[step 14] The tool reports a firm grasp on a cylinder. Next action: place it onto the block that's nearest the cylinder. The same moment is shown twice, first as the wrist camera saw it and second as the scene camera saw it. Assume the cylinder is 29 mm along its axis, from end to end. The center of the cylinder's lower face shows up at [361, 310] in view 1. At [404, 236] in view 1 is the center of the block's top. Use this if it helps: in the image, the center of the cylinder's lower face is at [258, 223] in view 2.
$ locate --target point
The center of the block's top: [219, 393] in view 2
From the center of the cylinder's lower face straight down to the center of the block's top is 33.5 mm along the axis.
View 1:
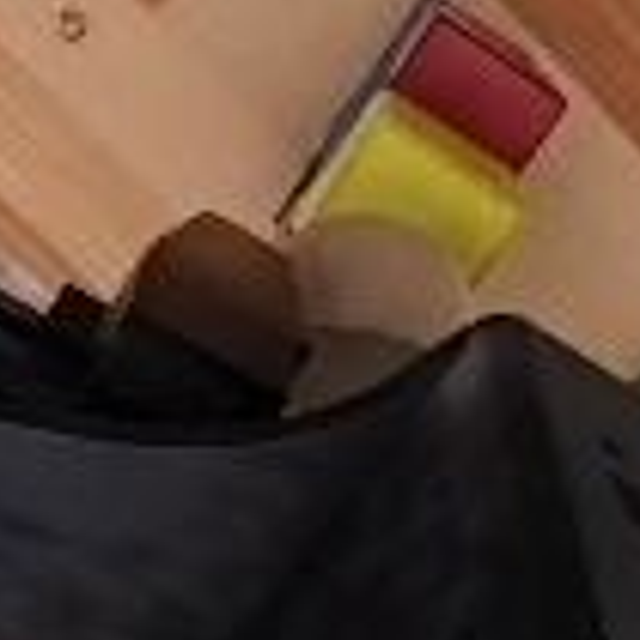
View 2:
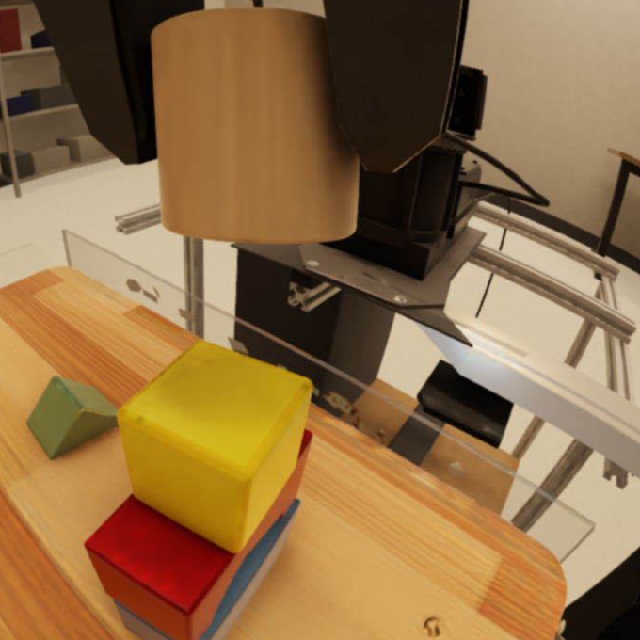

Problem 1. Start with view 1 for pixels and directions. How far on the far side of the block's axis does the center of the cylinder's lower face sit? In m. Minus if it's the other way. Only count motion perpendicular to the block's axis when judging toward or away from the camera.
0.0009
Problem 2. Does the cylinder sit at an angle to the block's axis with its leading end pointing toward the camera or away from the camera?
Toward
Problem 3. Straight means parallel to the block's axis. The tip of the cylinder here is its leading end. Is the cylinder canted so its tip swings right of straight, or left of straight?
Left
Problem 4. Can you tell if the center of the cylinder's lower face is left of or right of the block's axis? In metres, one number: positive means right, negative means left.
-0.0051
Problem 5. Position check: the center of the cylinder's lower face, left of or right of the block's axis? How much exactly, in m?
Left, 0.0051 m
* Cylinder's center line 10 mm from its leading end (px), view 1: [358, 350]
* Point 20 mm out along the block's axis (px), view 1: [402, 275]
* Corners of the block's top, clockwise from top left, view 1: [378, 112], [530, 212], [427, 352], [280, 260]
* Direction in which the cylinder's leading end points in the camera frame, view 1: [0.13, -0.47, 0.87]
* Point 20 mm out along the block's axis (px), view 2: [223, 302]
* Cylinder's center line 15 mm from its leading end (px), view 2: [257, 124]
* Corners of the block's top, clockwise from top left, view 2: [113, 409], [197, 334], [315, 378], [250, 477]
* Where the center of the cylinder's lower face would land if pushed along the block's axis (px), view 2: [246, 391]
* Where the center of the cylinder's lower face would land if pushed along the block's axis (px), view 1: [371, 238]
